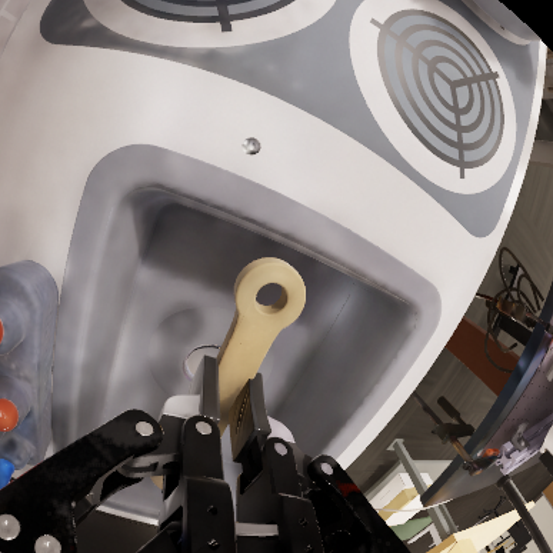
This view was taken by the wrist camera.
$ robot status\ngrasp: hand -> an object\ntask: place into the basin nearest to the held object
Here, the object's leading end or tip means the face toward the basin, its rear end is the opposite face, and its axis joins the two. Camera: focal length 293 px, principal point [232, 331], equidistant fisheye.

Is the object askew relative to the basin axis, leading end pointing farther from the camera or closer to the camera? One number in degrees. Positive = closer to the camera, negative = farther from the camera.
-0.5
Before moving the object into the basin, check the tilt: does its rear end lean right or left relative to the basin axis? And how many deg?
Left, 0.5°
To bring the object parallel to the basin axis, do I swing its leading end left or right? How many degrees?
Left, 0.5°
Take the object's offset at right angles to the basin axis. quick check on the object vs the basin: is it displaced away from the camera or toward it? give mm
toward the camera, 24.8 mm
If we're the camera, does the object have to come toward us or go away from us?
away from us
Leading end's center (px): [212, 406]
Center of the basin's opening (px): [209, 433]
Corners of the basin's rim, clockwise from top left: [122, 170], [430, 312], [250, 528], [70, 488]
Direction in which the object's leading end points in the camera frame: [-0.05, -0.45, 0.89]
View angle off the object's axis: 41.6°
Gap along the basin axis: 3.8 mm
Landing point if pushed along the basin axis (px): [212, 401]
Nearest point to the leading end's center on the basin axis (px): [209, 438]
